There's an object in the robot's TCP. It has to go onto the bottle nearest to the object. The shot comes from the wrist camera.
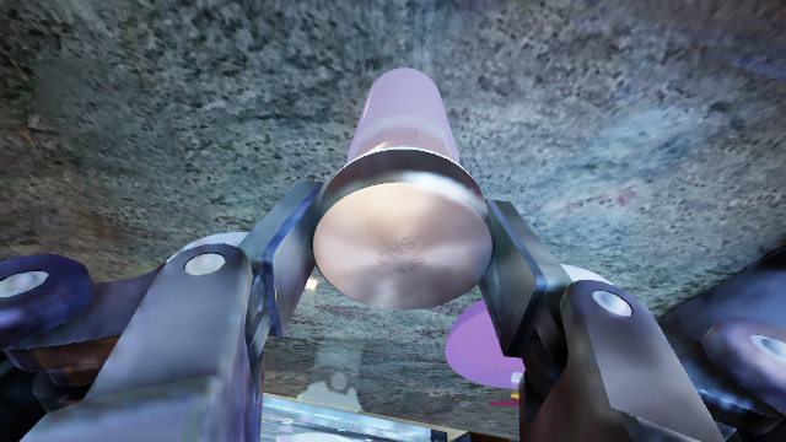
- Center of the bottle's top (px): [402, 192]
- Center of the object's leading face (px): [402, 221]
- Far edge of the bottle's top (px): [402, 234]
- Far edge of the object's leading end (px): [401, 275]
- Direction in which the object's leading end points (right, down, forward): [0.03, -0.63, 0.78]
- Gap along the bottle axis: 21.4 mm
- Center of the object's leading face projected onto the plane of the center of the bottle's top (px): [402, 181]
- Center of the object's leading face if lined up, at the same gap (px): [402, 234]

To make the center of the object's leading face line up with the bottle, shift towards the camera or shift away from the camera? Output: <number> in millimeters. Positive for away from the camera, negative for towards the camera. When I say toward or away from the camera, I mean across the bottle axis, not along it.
+4.6

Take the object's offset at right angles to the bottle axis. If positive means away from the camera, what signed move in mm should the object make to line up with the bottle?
+4.6 mm

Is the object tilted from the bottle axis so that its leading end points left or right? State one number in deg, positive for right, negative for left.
0

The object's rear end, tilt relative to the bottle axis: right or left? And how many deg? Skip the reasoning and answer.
0°

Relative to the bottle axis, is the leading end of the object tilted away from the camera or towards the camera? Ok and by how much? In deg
0°

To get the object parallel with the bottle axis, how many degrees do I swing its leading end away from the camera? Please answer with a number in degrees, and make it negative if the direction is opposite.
0
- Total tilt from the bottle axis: 0°
